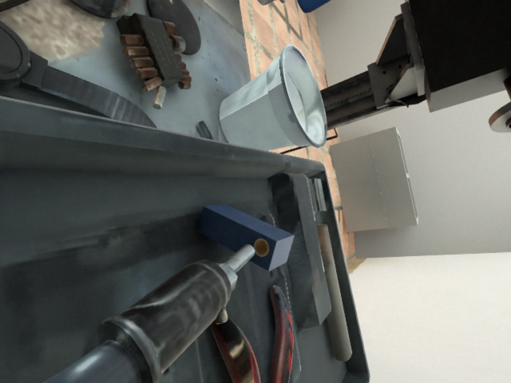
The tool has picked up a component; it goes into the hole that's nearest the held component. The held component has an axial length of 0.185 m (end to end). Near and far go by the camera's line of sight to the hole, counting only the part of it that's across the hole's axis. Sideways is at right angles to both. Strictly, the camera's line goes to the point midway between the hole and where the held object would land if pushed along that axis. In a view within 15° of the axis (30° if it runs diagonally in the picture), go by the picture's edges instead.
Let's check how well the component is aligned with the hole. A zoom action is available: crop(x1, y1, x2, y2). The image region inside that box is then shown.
crop(190, 190, 290, 290)
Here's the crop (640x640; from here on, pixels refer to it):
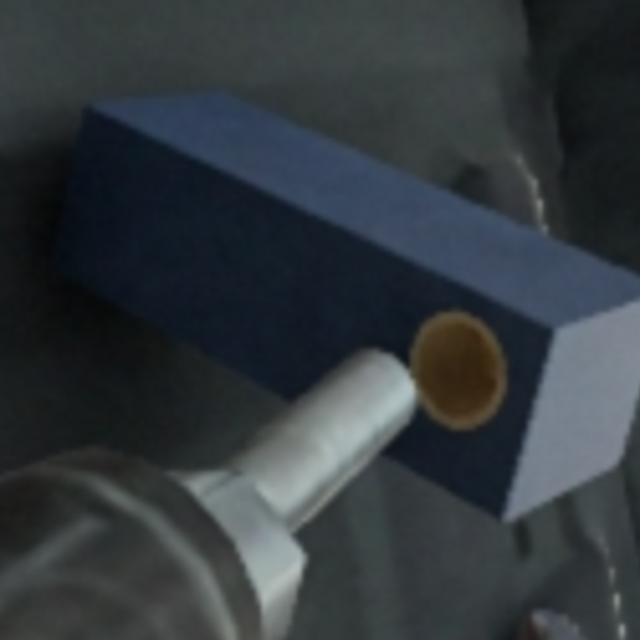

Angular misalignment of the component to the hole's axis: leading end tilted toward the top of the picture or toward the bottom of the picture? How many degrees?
Up, 13.3°

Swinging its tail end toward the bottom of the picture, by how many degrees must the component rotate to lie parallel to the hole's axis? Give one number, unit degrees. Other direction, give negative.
-13.3

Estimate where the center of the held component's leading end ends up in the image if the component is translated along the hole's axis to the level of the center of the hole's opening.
(471, 355)

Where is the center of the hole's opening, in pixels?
(457, 370)

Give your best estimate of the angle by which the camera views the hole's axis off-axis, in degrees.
34.8°

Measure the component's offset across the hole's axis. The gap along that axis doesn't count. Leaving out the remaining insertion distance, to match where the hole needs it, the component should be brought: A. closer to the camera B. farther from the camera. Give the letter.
B

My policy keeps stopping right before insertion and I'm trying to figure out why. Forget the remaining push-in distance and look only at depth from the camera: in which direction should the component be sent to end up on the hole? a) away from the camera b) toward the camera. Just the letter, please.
a

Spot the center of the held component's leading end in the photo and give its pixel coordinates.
(381, 386)

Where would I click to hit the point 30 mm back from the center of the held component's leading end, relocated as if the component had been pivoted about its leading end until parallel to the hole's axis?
(144, 467)

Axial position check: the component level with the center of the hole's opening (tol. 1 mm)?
No
